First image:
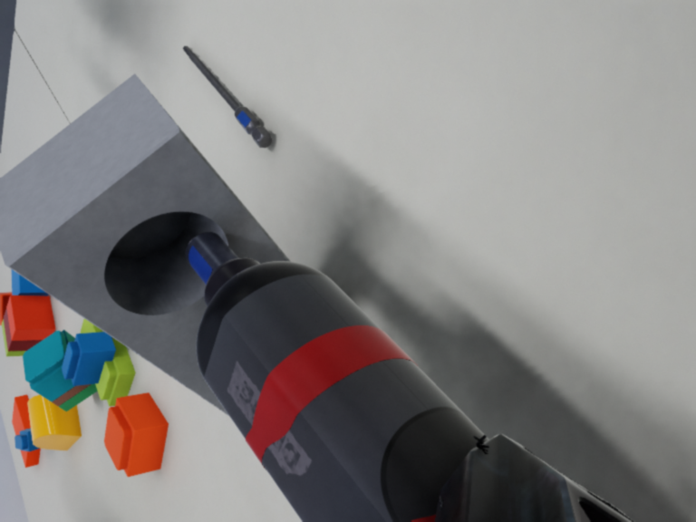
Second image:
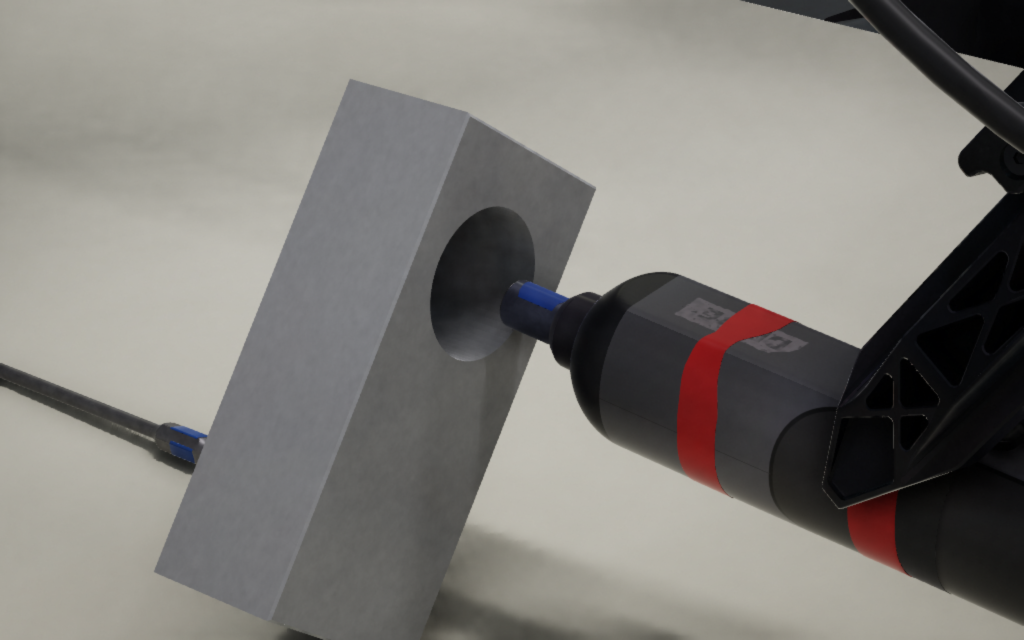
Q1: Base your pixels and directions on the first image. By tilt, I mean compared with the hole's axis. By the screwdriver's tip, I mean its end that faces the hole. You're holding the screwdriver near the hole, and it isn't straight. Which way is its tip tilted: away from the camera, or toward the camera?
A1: toward
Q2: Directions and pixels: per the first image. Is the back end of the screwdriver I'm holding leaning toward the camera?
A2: No.
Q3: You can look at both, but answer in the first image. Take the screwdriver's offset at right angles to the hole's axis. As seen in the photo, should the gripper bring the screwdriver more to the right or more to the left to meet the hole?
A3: It should bring it more to the left.
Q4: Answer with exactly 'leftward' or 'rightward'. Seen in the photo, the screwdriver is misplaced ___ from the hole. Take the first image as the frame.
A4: rightward
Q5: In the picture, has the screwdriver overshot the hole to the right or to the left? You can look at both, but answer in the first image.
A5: It has overshot to the right.
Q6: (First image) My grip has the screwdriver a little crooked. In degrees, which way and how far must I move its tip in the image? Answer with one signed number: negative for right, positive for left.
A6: -4°
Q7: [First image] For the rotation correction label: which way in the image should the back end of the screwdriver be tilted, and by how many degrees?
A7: Left, 4°
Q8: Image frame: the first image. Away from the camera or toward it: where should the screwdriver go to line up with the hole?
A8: Away from it
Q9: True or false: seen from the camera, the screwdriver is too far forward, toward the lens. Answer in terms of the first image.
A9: True
